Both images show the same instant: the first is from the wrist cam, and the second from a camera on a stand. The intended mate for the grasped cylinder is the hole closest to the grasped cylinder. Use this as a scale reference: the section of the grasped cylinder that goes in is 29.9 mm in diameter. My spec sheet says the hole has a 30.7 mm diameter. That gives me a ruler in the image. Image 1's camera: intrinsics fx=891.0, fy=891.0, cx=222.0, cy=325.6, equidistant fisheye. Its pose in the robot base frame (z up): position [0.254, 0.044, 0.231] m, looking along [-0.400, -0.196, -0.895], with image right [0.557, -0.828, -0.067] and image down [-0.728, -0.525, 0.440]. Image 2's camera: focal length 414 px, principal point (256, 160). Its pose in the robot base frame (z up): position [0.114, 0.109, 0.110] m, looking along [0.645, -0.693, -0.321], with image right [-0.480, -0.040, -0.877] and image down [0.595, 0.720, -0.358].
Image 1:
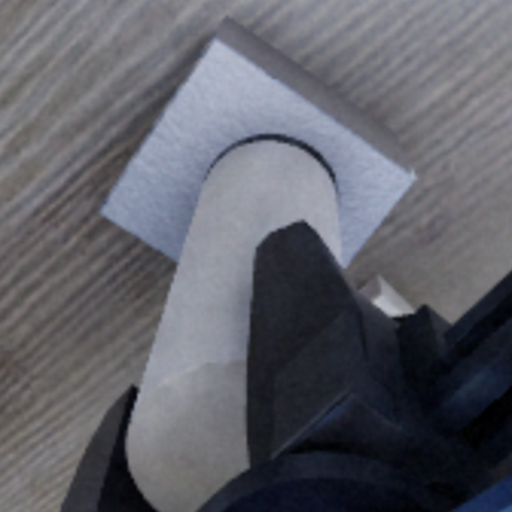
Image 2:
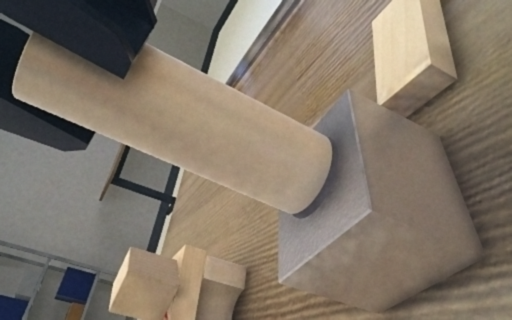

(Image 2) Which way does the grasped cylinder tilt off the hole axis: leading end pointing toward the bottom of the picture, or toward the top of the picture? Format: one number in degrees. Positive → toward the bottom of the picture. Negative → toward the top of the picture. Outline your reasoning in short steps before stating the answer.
Leading end at (304, 173)
50 mm back along its center line: (173, 111)
If it were straight, that would be at (170, 117)
The difference has a component of 7.1 px toward the top of the picture
At about 3.23 px/mm, that's 7.1 / 3.23 = 2.2 mm
Its tail end leans asin(2.2 / 50) = 3° that way, so its leading end points toward the bottom of the picture
Final answer: 3
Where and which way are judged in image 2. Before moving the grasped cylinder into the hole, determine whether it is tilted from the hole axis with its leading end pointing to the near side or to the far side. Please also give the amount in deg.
2° to the far side
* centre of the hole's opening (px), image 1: (270, 201)
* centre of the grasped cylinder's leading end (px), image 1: (268, 206)
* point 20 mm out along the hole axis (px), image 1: (268, 232)
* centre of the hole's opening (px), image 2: (311, 177)
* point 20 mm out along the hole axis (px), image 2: (262, 156)
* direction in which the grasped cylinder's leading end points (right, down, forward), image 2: [0.85, 0.39, 0.35]
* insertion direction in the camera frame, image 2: [0.88, 0.36, 0.32]
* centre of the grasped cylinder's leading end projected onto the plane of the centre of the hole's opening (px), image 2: (312, 176)
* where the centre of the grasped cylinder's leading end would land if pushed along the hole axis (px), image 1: (268, 201)
